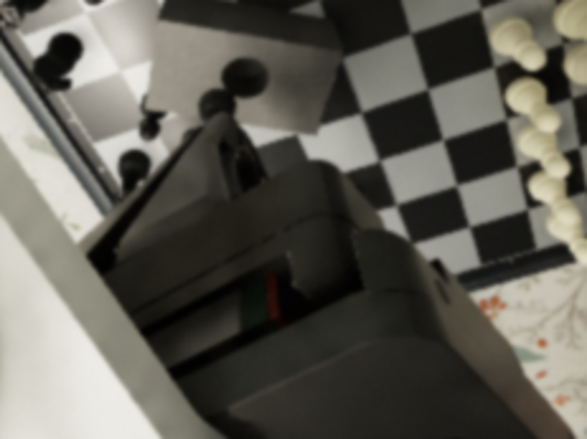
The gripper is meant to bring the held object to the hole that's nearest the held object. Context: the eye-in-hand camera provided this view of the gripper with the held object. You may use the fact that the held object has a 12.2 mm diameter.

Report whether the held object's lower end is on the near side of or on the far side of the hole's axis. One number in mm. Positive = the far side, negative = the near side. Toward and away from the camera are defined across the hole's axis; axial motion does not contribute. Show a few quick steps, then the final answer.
Leading end at [217, 103], hole at [245, 78]
Gap along the axis ≈ 12.3 mm
Pushed straight in, it lands at [219, 83]
Its miss has a component of 6.1 px to the far side
Scale that way ≈ 2.48 px/mm
Offset = 6.1 / 2.48 = 2.5 mm
=> 2.5
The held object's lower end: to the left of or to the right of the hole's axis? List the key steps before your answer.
Leading end at [217, 103], hole at [245, 78]
Gap along the axis ≈ 12.3 mm
Pushed straight in, it lands at [219, 83]
Its miss has a component of 25.9 px left
Scale that way ≈ 2.91 px/mm
Offset = 25.9 / 2.91 = 8.9 mm
=> left
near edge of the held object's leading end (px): [218, 87]
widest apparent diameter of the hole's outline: 48 px
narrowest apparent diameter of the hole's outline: 41 px
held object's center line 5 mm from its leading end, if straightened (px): [217, 112]
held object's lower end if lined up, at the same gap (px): [245, 98]
